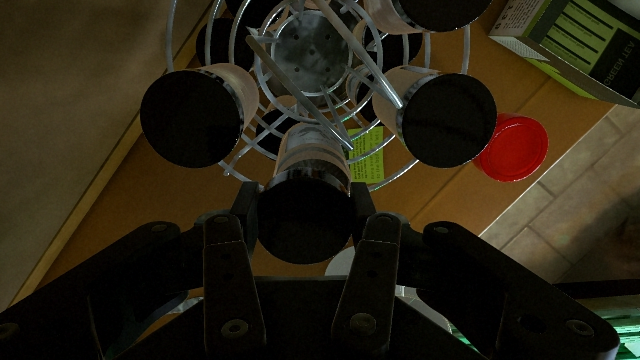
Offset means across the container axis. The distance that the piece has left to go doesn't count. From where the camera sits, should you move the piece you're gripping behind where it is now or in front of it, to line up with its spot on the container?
In front
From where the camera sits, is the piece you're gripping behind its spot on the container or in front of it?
Behind
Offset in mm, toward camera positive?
-2.7 mm
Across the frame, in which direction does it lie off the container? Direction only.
left
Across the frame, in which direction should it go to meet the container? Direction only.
right
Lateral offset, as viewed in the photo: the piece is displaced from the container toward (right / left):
Left
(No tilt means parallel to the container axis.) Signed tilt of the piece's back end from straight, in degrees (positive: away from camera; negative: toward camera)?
+3.9°
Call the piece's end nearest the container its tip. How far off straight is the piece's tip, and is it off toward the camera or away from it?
3.9°, toward the camera
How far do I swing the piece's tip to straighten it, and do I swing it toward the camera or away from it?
3.9°, away from the camera
